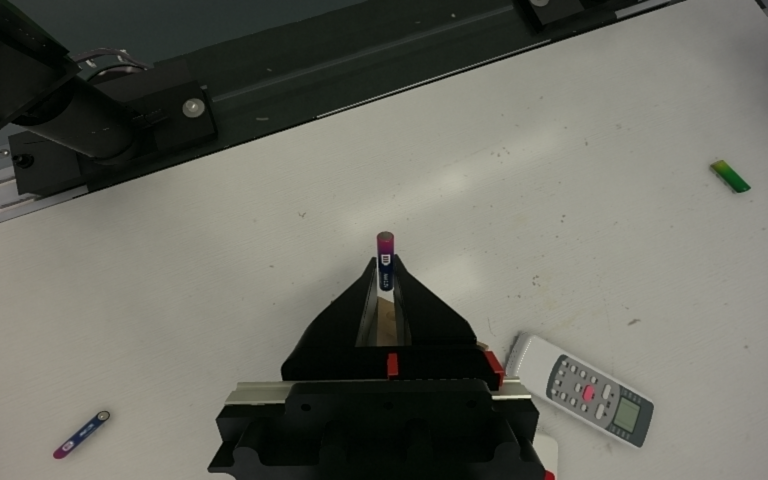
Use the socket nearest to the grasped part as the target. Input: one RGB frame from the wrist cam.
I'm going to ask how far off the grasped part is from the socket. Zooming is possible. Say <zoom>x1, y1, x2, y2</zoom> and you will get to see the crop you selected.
<zoom>310, 210, 430, 330</zoom>
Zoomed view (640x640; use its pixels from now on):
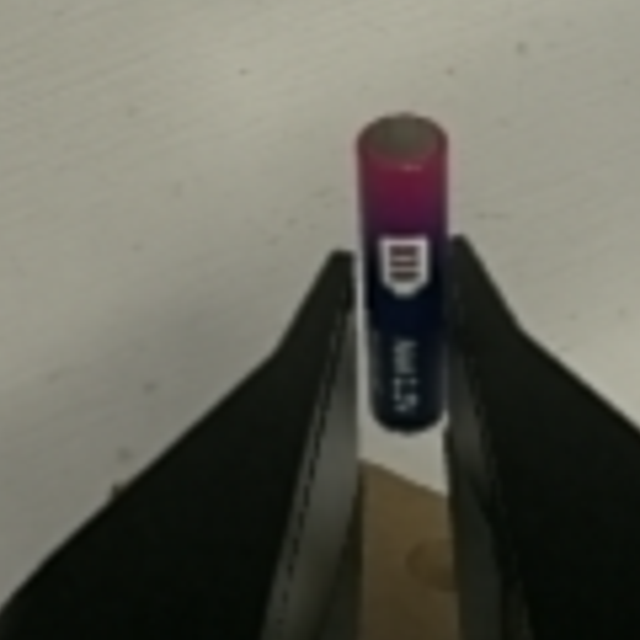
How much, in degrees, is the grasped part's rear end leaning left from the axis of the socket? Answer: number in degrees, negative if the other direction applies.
3
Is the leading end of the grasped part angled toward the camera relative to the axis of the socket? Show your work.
If it were straight, the grasped part would be seen about 67° from end-on
It's seen about 40° from end-on
Its rear end leans 67 - 40 = 27° toward the camera, so its leading end points away from the camera
So: no
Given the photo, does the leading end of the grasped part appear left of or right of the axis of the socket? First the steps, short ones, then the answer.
Leading end at (408, 412), socket at (457, 564)
Gap along the axis ≈ 20.8 mm
Pushed straight in, it lands at (398, 558)
Its miss has a component of 59.2 px left
Scale that way ≈ 7.54 px/mm
Offset = 59.2 / 7.54 = 7.9 mm
So: left
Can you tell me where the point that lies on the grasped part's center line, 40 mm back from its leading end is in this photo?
(402, 171)
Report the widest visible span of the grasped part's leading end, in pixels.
76 px
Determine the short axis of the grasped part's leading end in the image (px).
59 px
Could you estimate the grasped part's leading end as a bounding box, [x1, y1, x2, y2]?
[370, 383, 446, 443]
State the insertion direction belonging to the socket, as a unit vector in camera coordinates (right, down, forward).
[-0.07, 0.98, 0.21]
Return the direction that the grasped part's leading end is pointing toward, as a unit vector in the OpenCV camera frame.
[0.02, 0.79, 0.62]
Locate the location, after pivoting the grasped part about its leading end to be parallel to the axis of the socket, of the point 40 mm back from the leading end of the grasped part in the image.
(431, 108)
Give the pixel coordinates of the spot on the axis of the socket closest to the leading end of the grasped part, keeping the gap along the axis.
(469, 418)
